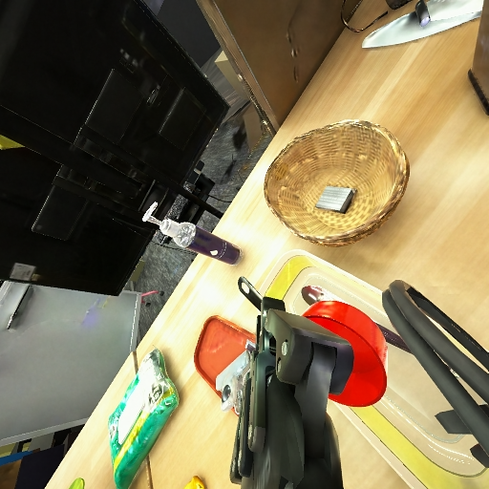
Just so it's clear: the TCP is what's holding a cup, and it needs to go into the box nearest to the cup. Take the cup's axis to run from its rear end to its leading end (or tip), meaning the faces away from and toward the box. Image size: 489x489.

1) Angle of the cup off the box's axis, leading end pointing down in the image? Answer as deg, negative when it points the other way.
-30

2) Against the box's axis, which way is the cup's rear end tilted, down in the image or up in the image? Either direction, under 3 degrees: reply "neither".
down

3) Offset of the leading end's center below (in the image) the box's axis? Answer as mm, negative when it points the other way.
-0.2
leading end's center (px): (339, 335)
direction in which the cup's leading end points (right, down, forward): [0.63, -0.18, 0.76]
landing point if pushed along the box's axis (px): (345, 336)
